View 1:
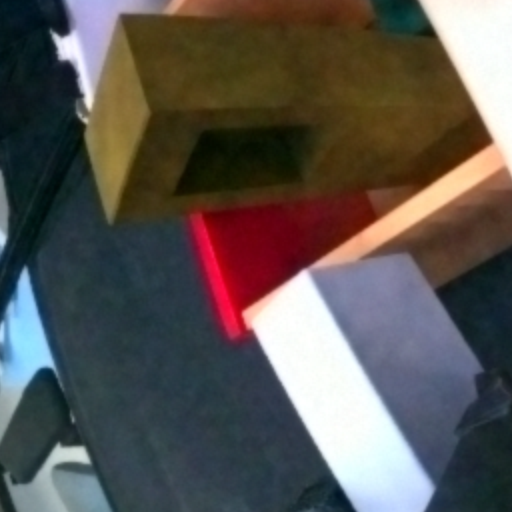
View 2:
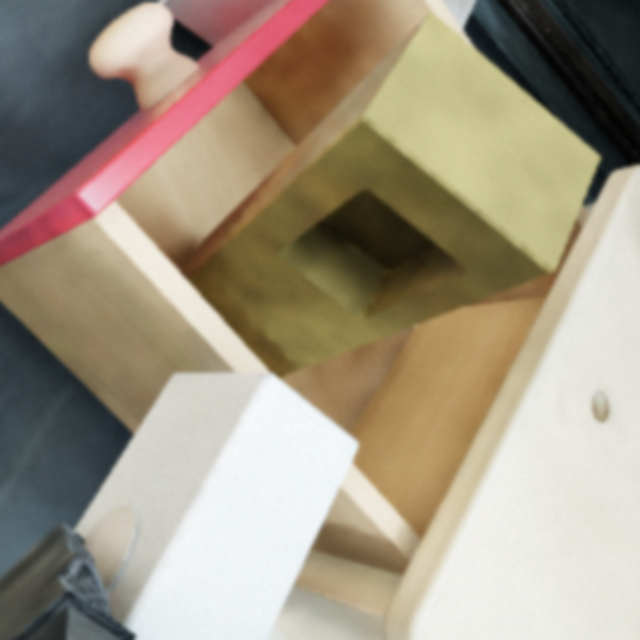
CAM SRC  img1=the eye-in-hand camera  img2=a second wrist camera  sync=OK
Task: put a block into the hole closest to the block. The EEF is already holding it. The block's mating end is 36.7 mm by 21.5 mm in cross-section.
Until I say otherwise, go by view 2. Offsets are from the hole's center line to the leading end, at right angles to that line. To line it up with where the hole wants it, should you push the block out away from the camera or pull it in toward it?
Pull in
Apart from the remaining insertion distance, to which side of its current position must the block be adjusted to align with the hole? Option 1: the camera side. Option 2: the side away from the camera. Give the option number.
1
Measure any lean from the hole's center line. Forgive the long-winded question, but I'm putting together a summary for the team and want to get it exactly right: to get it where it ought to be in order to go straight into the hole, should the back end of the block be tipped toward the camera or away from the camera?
Toward
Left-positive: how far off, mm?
3 mm
